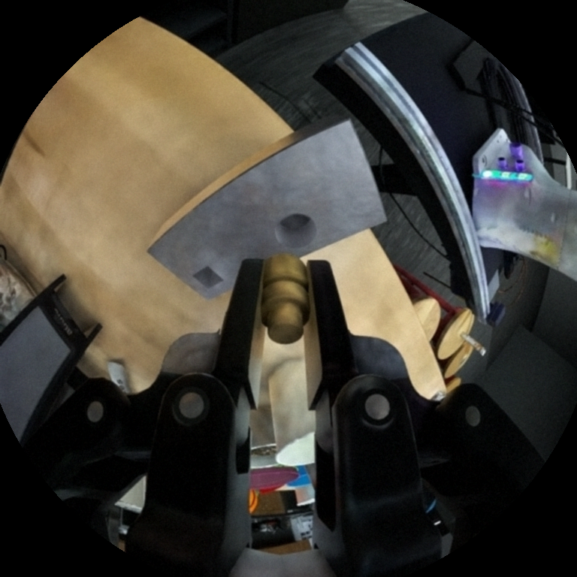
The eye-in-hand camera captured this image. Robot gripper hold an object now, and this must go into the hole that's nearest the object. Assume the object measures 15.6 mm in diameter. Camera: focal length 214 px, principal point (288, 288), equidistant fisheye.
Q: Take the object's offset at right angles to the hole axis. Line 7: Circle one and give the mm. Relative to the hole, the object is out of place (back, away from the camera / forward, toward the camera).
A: Back, away from the camera, 1 mm
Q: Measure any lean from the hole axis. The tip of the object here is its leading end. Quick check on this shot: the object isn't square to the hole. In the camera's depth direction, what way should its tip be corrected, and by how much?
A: Toward the camera, 11°
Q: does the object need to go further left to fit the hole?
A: no
